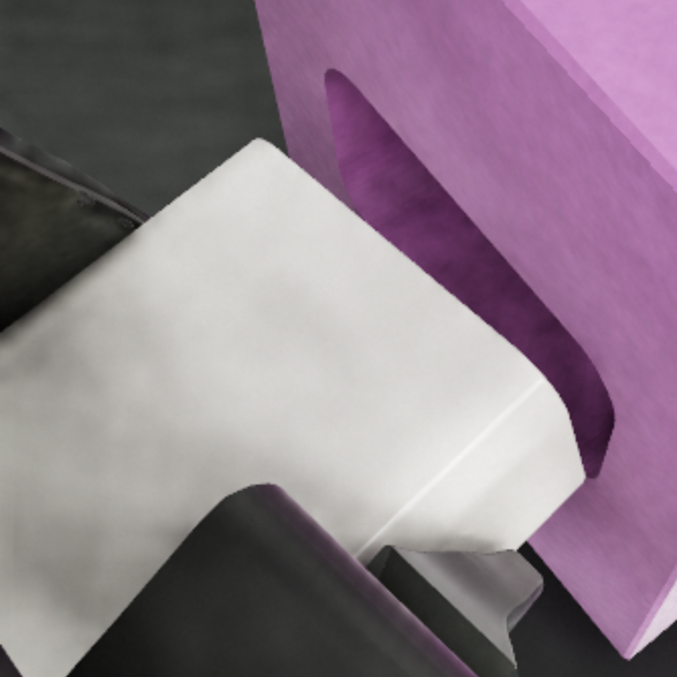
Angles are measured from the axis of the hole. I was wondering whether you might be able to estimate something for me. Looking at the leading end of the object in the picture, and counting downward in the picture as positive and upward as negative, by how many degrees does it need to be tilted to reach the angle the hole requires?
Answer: +8°
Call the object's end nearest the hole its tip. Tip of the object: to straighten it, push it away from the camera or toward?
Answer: Away
